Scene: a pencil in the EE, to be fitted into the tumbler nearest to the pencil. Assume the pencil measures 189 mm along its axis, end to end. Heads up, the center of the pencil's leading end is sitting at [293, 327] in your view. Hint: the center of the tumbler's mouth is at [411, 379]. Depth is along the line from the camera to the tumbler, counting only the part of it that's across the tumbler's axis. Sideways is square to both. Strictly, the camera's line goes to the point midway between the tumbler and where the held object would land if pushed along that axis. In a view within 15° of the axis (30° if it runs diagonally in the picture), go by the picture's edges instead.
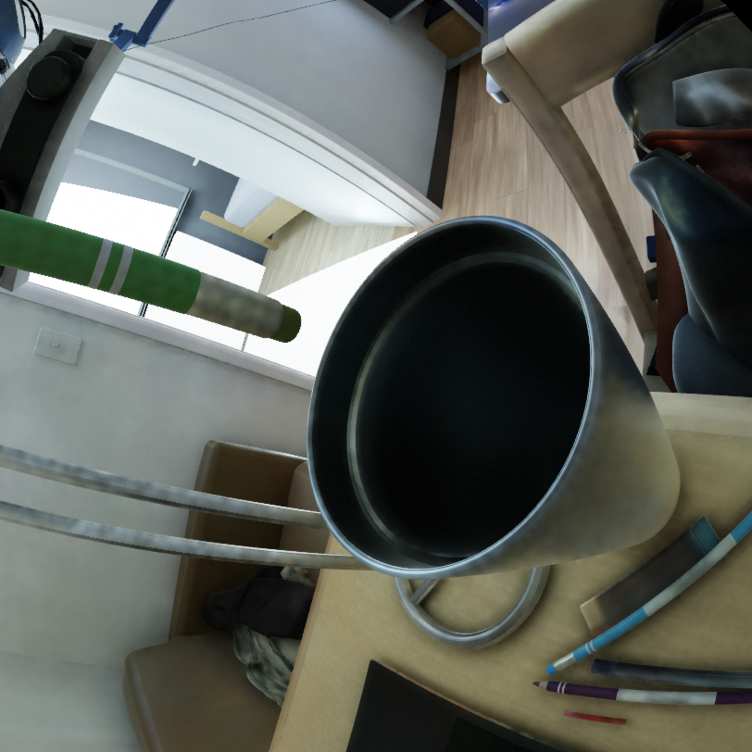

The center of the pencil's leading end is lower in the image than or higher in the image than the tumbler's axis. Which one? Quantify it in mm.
0.2 mm higher
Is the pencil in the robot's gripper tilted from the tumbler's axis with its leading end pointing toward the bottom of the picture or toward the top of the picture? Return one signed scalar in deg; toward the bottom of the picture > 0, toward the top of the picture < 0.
-2
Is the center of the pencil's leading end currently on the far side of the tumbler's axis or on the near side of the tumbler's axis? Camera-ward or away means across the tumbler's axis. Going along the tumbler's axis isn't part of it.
far side
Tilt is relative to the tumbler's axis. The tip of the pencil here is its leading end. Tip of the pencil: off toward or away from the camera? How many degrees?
Away, 10°
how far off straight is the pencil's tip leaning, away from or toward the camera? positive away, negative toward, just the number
+10°
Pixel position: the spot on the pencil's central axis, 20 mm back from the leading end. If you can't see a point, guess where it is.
[186, 290]
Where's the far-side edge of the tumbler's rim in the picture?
[328, 343]
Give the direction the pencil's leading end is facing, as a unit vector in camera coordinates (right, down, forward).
[0.74, 0.15, 0.65]
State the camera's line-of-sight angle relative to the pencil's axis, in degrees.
57
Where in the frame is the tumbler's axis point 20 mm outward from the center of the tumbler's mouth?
[334, 345]
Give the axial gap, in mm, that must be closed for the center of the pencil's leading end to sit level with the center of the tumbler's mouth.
28.0 mm
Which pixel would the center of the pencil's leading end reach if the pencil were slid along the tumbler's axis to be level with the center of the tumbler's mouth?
[407, 376]
